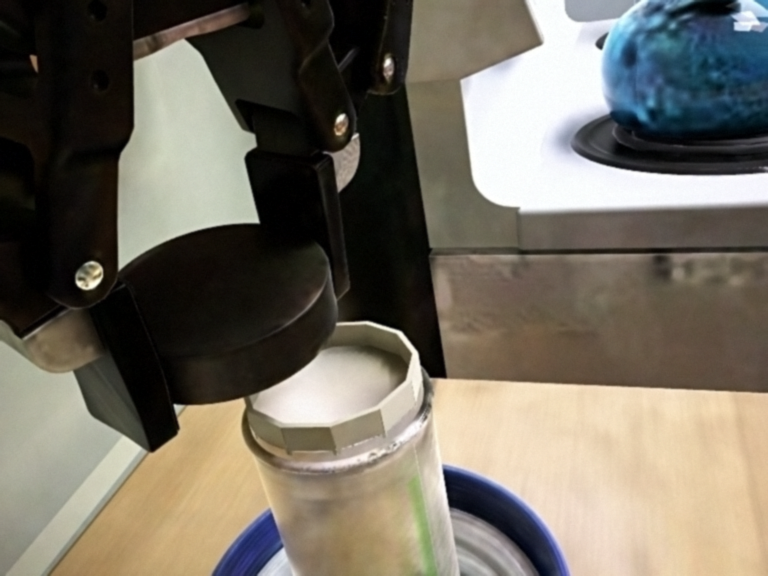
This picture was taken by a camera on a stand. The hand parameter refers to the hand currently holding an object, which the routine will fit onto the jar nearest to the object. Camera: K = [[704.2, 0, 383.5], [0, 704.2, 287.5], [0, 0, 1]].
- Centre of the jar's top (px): (329, 368)
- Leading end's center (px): (226, 325)
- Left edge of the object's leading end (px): (111, 355)
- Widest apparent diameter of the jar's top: 180 px
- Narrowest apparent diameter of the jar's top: 99 px
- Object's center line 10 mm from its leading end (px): (215, 289)
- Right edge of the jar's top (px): (414, 343)
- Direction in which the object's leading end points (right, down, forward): [0.10, 0.81, 0.58]
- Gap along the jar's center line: 20.3 mm
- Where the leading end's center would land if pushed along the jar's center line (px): (249, 398)
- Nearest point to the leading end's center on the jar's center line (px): (311, 297)
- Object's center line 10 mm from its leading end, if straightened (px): (214, 287)

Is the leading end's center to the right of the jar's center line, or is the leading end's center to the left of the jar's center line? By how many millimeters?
Left, 20.1 mm

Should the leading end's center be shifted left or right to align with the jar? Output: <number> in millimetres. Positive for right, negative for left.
20.1

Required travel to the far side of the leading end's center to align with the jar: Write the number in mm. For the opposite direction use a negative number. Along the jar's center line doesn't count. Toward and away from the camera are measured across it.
2.2

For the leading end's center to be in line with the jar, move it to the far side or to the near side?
Far side

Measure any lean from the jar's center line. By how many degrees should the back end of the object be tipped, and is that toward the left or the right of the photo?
2°, toward the left.

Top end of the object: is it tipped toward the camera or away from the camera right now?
toward
